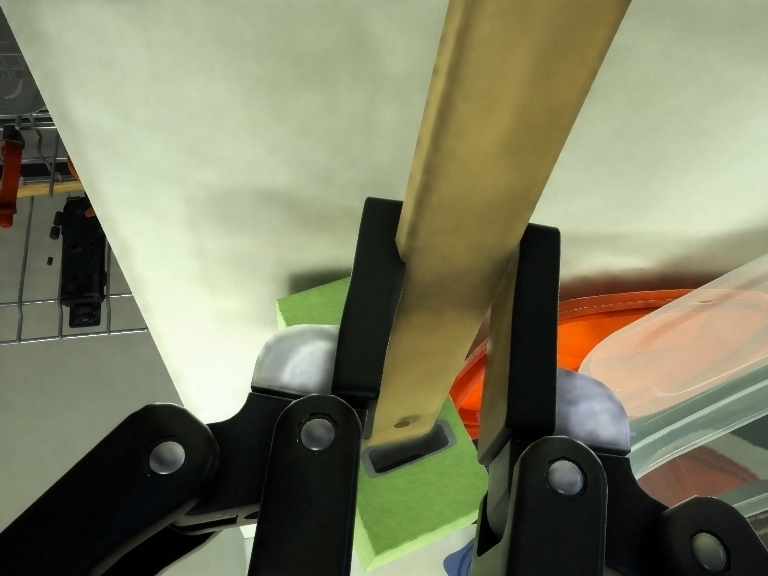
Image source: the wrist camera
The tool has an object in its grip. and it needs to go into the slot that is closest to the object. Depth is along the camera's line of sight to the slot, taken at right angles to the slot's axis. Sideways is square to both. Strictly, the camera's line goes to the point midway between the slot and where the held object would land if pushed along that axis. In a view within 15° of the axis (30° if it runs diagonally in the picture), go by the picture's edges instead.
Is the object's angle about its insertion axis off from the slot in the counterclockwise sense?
No.
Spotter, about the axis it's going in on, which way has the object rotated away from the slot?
Clockwise
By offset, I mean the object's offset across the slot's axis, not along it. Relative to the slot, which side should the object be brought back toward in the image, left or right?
Right
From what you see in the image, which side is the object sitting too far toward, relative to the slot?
The left
